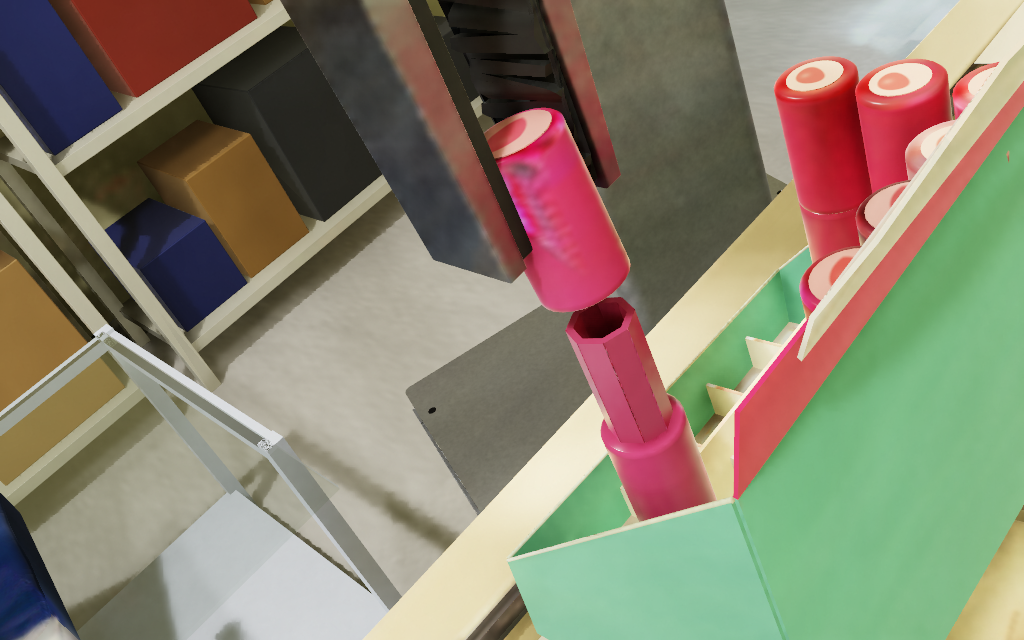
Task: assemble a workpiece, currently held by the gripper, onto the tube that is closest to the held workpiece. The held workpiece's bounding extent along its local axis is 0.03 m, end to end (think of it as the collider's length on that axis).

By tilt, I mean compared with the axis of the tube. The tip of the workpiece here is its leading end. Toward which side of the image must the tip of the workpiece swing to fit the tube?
Left
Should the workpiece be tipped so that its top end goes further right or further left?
right
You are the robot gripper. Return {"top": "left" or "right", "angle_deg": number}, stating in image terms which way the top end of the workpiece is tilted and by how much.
{"top": "left", "angle_deg": 3.7}
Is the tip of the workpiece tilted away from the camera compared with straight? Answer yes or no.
no
